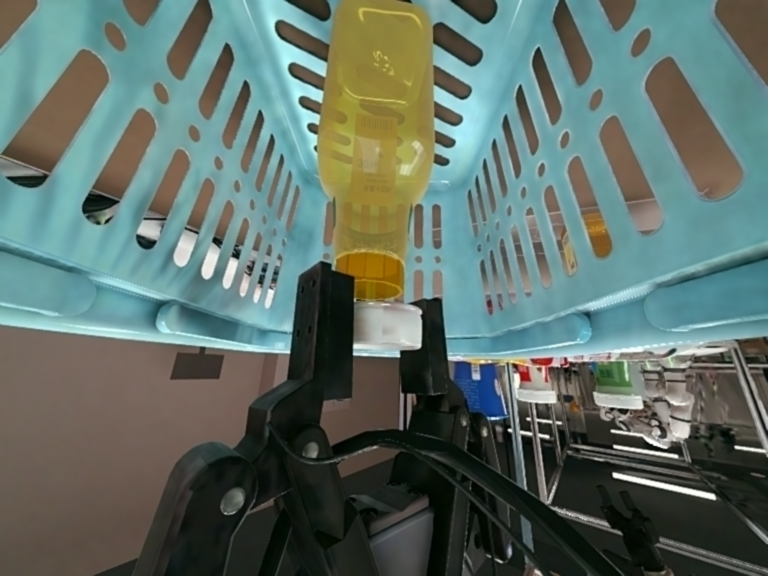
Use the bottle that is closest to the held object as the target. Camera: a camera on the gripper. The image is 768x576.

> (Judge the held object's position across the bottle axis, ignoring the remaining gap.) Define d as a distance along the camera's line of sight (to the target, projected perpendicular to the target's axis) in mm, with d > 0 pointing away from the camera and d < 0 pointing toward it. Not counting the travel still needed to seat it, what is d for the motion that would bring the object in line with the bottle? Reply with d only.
-2.7
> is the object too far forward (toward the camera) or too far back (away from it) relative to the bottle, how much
too far back, 2.7 mm
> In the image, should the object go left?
Yes
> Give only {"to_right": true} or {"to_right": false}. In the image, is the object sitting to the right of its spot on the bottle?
{"to_right": true}
